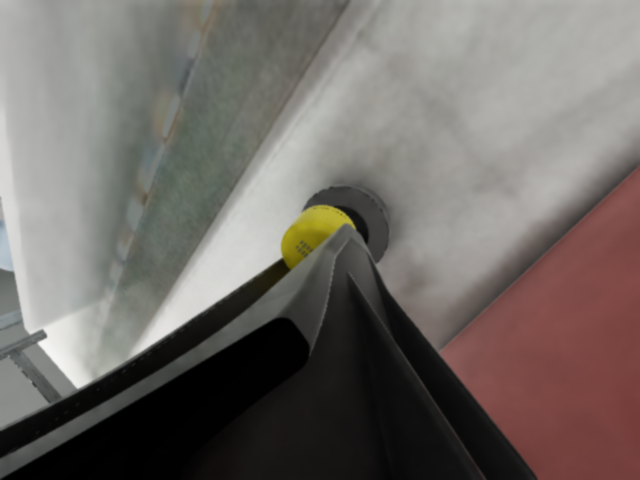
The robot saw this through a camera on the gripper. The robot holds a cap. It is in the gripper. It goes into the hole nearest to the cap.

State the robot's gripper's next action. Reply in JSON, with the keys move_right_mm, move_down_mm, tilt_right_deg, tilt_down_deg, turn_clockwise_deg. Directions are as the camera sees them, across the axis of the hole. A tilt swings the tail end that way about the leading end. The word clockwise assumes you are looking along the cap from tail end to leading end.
{"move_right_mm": 0.6, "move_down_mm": 7.1, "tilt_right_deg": -6, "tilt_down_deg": -10, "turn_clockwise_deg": 0}
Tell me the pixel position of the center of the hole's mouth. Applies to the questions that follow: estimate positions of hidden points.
[339, 234]
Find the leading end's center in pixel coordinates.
[325, 235]
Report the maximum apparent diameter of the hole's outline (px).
57
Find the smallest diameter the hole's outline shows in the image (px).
52
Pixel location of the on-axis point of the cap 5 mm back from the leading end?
[322, 240]
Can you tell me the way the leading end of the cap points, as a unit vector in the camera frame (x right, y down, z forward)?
[0.27, -0.49, 0.83]
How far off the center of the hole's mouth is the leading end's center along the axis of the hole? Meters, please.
0.0245 m
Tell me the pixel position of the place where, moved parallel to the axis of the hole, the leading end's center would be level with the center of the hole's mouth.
[339, 222]
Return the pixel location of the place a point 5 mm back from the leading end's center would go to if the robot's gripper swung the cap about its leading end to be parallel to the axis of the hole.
[321, 238]
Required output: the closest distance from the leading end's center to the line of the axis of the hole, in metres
0.0071
